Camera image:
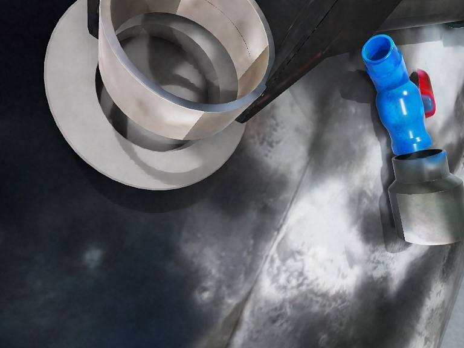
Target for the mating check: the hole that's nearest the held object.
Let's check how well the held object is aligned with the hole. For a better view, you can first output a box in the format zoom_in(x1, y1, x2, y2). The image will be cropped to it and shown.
zoom_in(30, 0, 290, 260)
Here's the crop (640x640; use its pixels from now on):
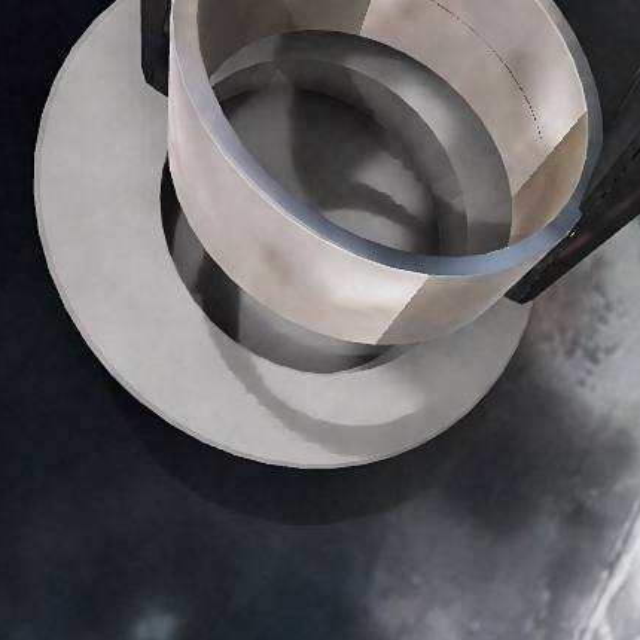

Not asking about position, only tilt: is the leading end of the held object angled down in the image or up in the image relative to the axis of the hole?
Down

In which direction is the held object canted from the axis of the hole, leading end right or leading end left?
Right

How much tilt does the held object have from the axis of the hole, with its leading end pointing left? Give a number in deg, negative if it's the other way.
-2

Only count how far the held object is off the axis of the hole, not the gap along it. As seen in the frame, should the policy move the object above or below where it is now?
Below

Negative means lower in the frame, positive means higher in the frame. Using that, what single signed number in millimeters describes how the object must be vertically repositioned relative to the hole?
-1.2 mm

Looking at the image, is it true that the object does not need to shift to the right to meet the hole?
No

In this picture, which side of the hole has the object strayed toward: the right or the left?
It has strayed toward the left.
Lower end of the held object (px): x=365, y=175
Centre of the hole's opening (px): x=329, y=220
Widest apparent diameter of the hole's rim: 329 px
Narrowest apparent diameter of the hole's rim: 291 px
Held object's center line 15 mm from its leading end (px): x=401, y=97
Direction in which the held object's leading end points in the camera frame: [-0.42, 0.23, 0.88]
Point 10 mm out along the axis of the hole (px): x=348, y=206
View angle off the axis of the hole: 19 degrees
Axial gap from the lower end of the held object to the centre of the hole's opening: 21.8 mm
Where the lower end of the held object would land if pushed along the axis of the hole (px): x=319, y=211
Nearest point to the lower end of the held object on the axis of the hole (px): x=376, y=186
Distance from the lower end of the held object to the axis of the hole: 1.8 mm
